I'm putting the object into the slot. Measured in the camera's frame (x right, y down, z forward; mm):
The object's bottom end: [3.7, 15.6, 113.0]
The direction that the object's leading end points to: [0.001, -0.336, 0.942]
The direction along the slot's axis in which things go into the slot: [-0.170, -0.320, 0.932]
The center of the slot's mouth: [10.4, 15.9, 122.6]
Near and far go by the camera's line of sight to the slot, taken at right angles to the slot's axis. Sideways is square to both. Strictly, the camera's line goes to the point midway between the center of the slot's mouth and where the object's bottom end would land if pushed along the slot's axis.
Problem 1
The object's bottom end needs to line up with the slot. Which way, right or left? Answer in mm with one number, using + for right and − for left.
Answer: 5.9

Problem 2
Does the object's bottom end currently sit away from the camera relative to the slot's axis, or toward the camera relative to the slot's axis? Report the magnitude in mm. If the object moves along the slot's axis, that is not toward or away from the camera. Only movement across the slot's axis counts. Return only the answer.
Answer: Toward, 6.5 mm

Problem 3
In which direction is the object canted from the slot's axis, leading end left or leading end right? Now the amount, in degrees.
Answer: Right, 9 degrees
